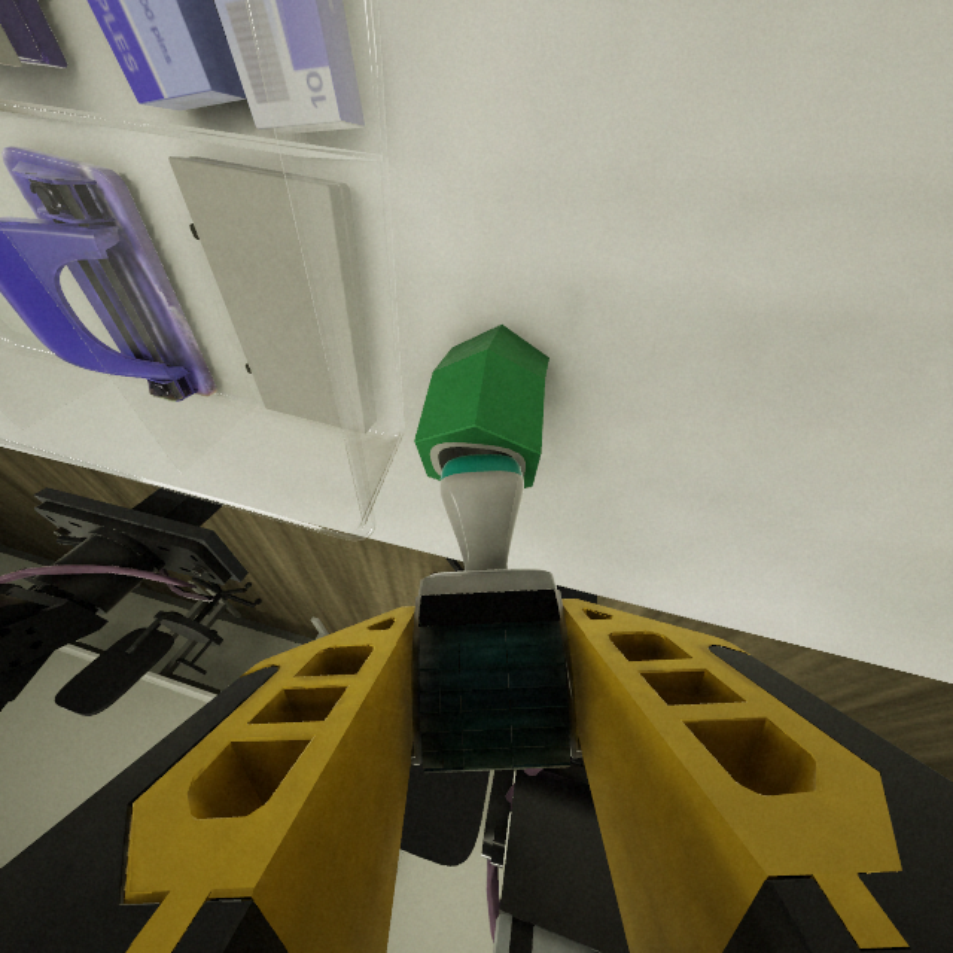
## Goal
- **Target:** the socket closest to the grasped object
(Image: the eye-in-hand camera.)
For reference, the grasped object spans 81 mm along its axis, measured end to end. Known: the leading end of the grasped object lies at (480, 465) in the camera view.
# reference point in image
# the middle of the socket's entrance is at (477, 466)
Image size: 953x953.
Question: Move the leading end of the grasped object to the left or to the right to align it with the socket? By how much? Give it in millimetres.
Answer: 1.0 mm left

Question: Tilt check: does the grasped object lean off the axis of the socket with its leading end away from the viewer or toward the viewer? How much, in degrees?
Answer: 1 deg away

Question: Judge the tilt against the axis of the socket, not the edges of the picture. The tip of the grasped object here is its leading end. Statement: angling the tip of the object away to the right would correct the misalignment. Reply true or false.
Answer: true

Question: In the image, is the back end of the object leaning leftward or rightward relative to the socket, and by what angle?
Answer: Rightward, 10°

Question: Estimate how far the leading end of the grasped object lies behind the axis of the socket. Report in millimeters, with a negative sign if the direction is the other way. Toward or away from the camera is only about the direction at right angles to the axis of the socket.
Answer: -5.3

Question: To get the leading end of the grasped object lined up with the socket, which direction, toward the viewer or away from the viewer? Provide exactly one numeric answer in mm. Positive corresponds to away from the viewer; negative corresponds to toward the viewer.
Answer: 5.3
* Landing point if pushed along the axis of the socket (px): (481, 459)
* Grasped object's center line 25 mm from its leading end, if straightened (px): (470, 534)
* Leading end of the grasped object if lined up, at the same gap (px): (476, 472)
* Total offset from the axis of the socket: 5.4 mm
